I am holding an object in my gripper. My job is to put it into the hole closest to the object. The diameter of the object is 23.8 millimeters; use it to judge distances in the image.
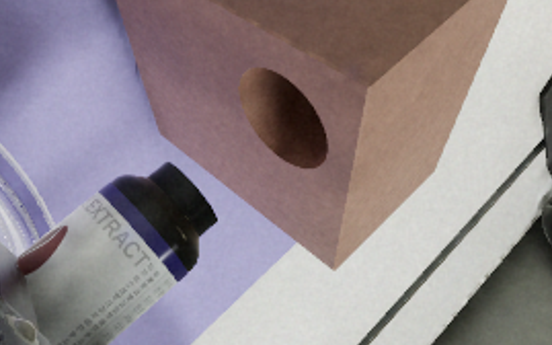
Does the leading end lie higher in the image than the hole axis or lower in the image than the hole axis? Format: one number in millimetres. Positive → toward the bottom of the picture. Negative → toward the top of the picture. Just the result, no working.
-0.6

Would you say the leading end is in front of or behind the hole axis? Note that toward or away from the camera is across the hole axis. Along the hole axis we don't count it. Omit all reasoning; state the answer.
In front

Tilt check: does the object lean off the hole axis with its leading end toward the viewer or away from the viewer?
Toward

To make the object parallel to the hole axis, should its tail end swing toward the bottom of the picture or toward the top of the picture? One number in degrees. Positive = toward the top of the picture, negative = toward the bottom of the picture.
1

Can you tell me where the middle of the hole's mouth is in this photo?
(280, 120)

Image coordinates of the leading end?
(191, 192)

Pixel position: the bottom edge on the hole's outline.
(317, 167)

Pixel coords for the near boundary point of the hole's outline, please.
(307, 99)

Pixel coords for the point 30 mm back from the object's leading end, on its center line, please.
(74, 291)

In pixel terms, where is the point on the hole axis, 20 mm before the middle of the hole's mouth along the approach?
(218, 173)

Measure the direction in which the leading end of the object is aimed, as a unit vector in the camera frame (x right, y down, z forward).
[0.74, -0.65, 0.17]

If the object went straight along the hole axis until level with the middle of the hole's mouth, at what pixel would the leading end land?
(288, 111)

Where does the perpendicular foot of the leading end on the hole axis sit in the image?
(187, 199)

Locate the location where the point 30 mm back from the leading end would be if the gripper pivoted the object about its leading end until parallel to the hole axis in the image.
(72, 291)
